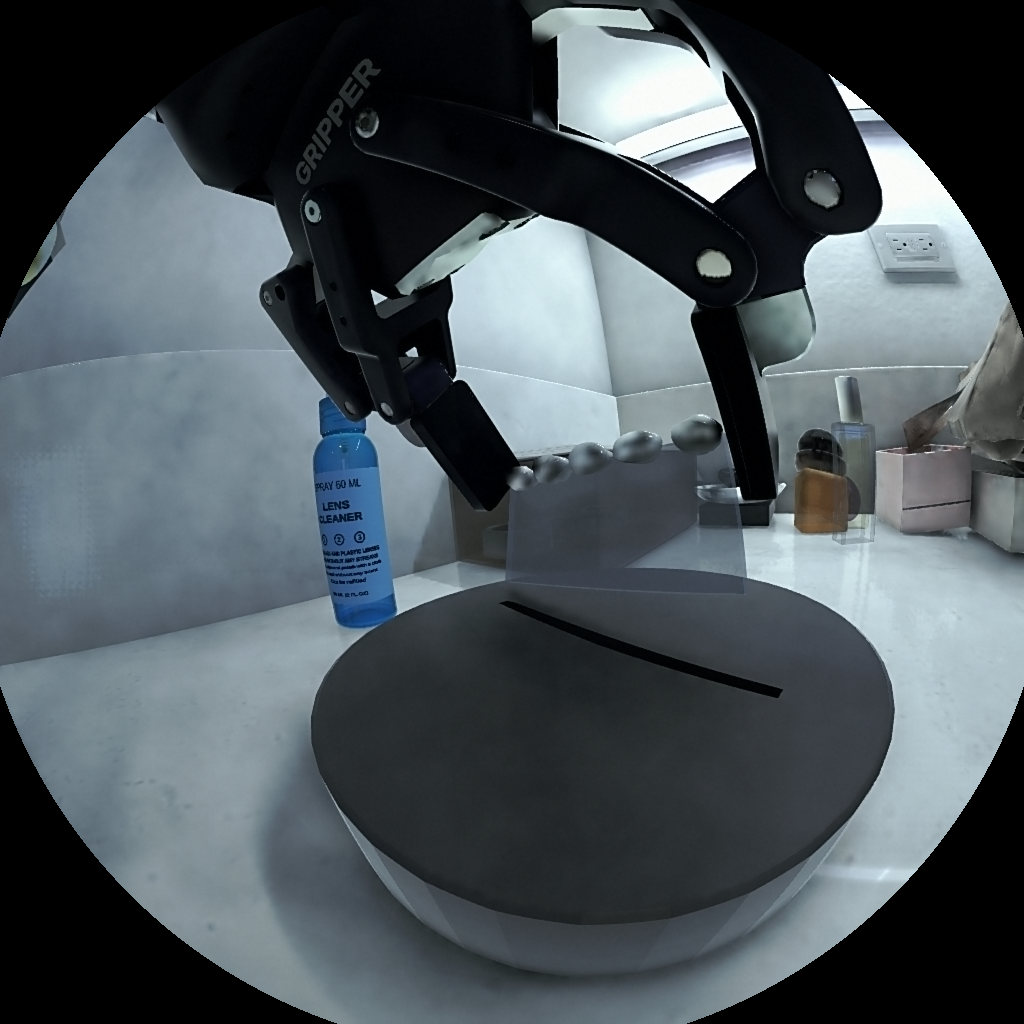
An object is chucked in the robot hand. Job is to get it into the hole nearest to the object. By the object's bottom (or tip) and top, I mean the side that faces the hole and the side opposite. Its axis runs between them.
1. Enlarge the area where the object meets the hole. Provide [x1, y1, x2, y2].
[440, 300, 900, 760]
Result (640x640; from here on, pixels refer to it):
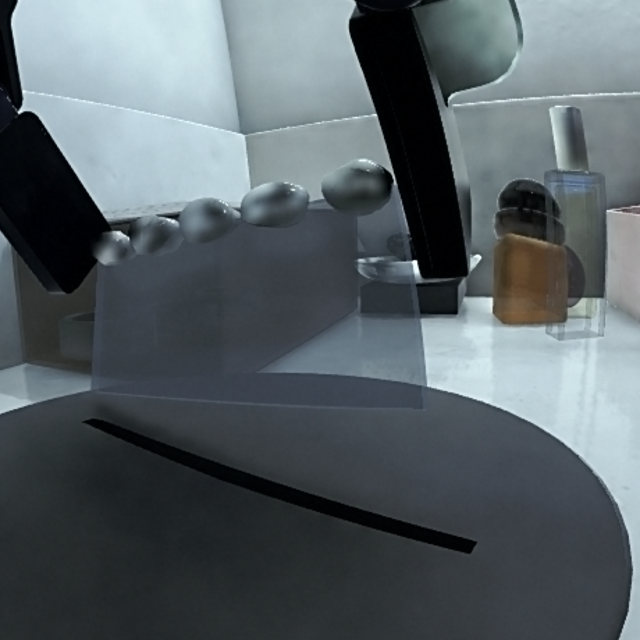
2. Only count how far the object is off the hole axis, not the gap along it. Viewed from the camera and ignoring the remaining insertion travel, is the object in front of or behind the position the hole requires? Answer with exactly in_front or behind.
behind
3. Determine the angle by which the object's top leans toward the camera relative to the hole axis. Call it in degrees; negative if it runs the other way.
-11
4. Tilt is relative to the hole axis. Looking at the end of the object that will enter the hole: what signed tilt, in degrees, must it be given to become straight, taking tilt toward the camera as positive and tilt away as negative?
-11°
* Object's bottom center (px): (216,403)
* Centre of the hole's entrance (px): (227,474)
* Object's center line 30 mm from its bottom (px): (207,233)
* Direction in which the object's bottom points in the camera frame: [0.05, 1.00, -0.08]
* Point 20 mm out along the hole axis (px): (224,346)
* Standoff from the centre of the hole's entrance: 6.6 mm
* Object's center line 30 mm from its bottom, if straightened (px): (206,229)
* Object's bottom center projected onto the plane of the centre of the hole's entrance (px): (217,438)
